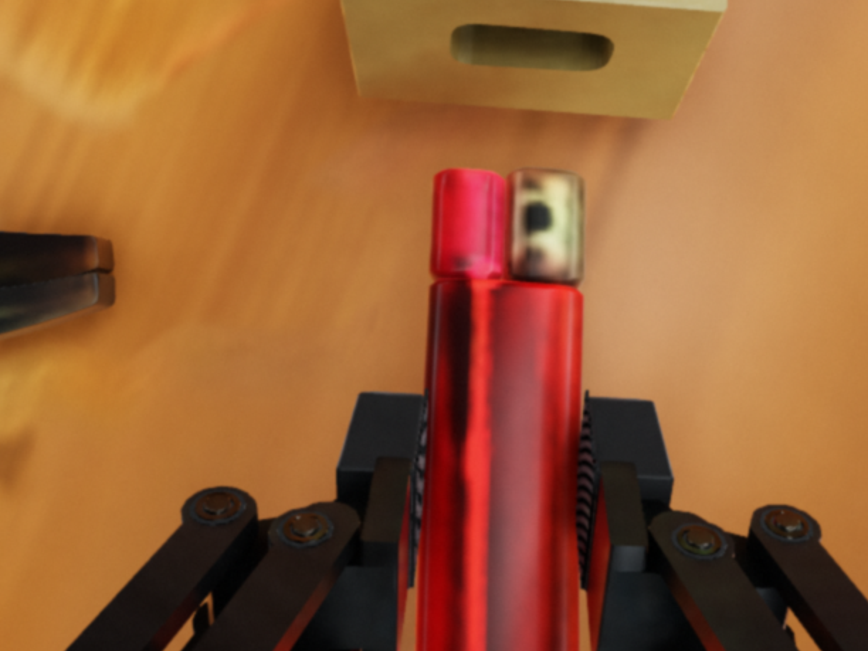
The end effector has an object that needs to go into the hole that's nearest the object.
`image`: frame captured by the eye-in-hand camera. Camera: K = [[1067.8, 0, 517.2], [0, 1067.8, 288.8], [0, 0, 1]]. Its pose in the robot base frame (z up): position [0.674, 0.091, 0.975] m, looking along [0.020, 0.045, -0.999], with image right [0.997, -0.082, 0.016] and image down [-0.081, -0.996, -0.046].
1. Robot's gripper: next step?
Swing the object's back end 5 degrees towards the camera, pivoting on its leading end. Shift the object 2.0 mm right and 2.1 mm towards the camera. Then slide it straight in.
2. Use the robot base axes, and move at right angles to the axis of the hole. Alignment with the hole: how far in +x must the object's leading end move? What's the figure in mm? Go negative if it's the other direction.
2.1
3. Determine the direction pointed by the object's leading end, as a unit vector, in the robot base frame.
[0.11, 0.98, -0.13]
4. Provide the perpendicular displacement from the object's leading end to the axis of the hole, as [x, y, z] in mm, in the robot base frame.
[2.1, 0.2, 2.1]
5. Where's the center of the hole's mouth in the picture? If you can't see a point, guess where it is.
[531, 49]
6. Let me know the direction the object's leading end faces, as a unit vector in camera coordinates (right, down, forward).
[0.03, -0.98, 0.18]
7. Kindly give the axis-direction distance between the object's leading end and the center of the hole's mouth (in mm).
17.8 mm
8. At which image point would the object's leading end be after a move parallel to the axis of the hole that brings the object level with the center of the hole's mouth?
[516, 55]
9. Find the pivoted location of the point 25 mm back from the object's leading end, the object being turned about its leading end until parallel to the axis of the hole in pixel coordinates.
[499, 348]
